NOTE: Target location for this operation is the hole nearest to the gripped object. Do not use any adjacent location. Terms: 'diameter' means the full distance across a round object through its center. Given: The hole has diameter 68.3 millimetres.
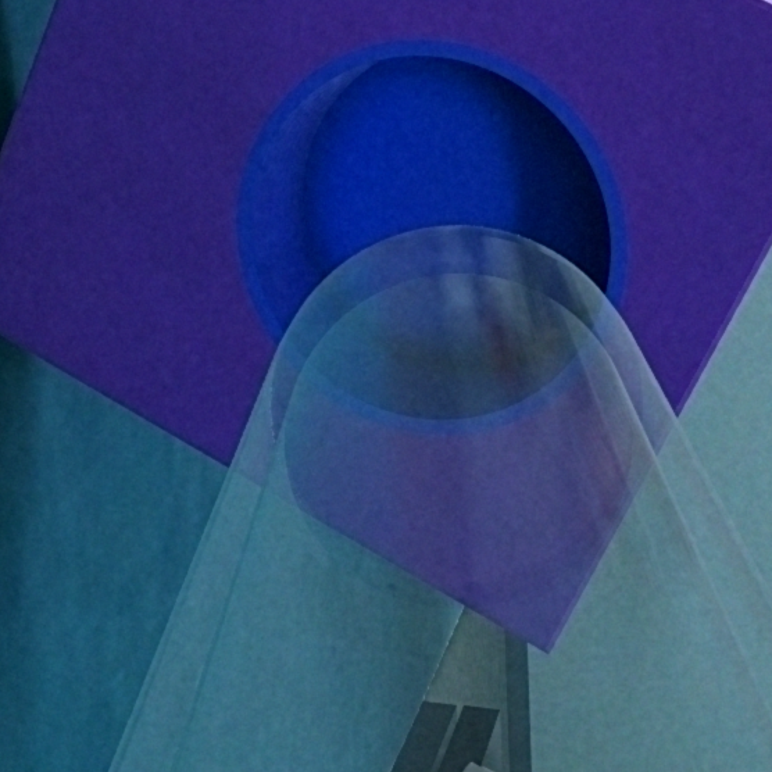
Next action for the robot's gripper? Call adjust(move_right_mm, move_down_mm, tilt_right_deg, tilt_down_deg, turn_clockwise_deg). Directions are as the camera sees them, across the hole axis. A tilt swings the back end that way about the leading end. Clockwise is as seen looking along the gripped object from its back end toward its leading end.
adjust(-8.3, -27.5, -15, 2, 0)
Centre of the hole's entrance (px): [423, 241]
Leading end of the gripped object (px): [456, 406]
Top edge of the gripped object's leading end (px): [456, 224]
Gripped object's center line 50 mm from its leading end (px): [464, 539]
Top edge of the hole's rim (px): [423, 55]
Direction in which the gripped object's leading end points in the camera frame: [-0.01, -0.11, 0.99]
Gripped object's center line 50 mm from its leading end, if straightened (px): [369, 545]
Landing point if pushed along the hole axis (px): [467, 389]
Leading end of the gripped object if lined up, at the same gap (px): [411, 253]
